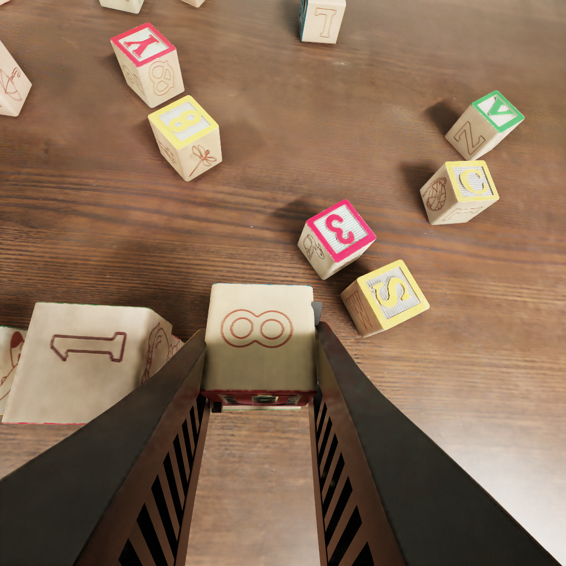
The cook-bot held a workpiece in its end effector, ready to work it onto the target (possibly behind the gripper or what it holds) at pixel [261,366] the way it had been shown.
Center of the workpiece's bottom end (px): (261, 360)
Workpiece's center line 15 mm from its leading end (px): (261, 348)
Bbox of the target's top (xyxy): [218, 324, 301, 411]
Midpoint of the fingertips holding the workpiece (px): (261, 342)
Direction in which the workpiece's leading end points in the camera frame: [-0.05, 0.47, 0.88]
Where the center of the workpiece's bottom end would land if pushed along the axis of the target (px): (261, 361)
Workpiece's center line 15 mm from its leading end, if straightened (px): (264, 357)
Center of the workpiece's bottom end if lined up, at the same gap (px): (262, 365)
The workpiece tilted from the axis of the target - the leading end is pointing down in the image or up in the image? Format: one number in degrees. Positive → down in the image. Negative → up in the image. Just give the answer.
10
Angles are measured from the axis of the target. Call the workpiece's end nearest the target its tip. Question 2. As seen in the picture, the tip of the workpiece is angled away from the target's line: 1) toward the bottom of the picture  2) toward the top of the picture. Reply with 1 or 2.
1
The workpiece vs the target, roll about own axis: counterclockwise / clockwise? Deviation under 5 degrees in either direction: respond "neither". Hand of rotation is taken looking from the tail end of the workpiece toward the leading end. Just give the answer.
neither
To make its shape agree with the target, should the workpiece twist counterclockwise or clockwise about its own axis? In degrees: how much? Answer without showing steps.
1 degree counterclockwise
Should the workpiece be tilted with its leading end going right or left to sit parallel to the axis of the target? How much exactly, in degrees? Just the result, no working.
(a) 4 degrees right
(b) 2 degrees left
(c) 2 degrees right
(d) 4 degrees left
d
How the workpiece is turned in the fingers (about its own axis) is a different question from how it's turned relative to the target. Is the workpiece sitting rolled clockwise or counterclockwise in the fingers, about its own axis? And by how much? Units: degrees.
2 degrees clockwise
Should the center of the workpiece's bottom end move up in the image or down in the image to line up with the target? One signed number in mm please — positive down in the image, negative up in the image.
1.7
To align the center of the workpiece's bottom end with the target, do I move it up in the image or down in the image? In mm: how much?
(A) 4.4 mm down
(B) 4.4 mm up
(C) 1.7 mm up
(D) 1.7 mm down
D
